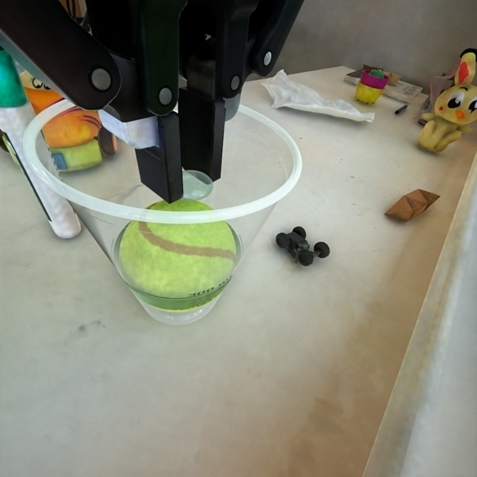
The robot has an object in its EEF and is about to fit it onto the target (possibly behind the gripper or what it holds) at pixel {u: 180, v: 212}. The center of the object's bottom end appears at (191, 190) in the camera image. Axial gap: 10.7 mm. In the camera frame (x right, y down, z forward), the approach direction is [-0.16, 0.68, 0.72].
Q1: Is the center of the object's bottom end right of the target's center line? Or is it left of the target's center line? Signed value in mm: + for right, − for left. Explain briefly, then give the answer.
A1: Lower end at (191, 190), target at (180, 212)
Gap along the axis ≈ 10.7 mm
Pushed straight on, it lands at (190, 208)
Its miss has a component of 10.2 px right
Scale that way ≈ 2.06 px/mm
Offset = 10.2 / 2.06 = 5.0 mm
So: +5.0

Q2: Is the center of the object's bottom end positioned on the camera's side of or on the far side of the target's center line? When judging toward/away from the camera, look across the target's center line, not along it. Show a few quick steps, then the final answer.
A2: Lower end at (191, 190), target at (180, 212)
Gap along the axis ≈ 10.7 mm
Pushed straight on, it lands at (190, 208)
Its miss has a component of 4.7 px away from the camera
Scale that way ≈ 1.33 px/mm
Offset = 4.7 / 1.33 = 3.5 mm
So: Far side
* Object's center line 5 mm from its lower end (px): (190, 181)
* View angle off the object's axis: 56 degrees
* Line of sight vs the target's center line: 49 degrees
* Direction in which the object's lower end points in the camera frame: [-0.08, 0.71, 0.70]
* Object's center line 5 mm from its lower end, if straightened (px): (191, 181)
